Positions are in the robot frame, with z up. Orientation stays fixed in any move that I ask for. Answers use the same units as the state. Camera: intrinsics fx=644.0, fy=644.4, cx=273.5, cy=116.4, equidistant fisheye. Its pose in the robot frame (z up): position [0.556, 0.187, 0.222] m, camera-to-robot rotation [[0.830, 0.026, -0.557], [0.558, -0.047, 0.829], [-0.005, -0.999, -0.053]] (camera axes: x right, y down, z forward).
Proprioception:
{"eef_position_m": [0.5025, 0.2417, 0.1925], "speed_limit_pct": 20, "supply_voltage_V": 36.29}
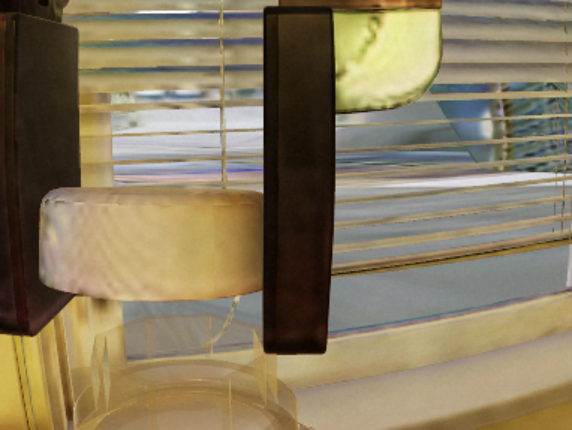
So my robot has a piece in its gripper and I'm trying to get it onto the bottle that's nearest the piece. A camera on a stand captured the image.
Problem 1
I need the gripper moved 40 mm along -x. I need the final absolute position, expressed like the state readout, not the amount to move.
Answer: [0.4625, 0.2417, 0.1925]
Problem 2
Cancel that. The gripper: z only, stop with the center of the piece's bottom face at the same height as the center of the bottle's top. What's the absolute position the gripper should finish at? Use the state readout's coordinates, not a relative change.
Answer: [0.5025, 0.2417, 0.1842]
